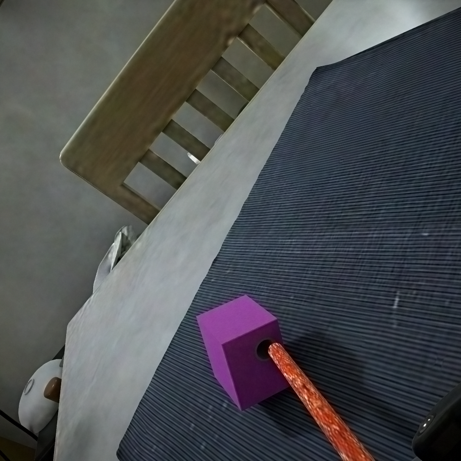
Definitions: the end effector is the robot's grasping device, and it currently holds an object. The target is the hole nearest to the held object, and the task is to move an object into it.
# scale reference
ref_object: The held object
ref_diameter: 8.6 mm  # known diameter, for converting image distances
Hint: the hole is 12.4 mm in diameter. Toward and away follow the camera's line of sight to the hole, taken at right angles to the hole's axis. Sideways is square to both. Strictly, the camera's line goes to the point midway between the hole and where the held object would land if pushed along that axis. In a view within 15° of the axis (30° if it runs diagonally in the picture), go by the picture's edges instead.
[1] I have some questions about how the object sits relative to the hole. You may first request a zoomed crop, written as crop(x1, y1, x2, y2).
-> crop(230, 290, 330, 390)
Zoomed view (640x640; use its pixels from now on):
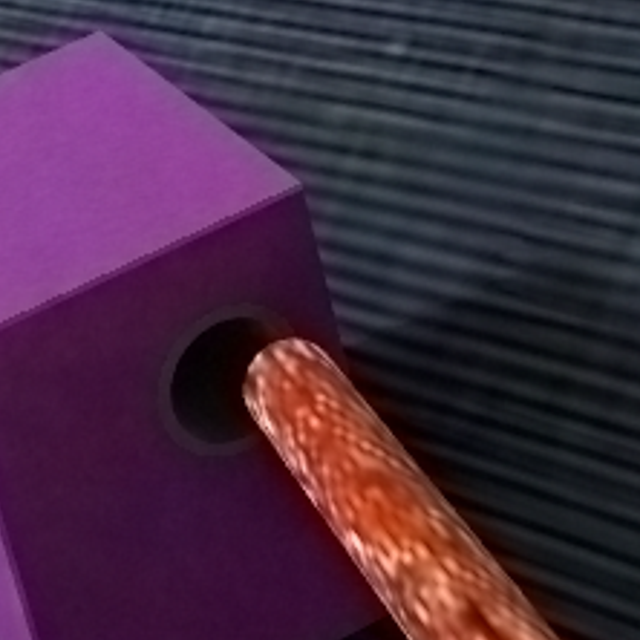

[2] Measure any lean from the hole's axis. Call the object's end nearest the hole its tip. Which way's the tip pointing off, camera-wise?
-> Away from the camera.

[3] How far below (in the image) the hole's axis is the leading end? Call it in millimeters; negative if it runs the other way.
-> -3.3

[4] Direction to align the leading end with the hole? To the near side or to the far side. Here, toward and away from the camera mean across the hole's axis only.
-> Far side

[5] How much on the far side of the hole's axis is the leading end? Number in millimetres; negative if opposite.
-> -3.1

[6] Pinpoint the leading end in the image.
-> (289, 384)

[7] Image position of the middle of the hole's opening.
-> (230, 380)

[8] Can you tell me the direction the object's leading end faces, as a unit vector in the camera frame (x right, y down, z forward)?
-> [-0.16, -0.09, 0.98]

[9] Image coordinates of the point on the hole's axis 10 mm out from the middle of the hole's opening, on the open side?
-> (281, 427)

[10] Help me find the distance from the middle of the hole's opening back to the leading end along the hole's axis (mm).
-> 10.7 mm

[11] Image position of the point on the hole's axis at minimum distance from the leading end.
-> (285, 430)

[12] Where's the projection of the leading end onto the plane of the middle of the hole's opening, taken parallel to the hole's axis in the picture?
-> (234, 335)
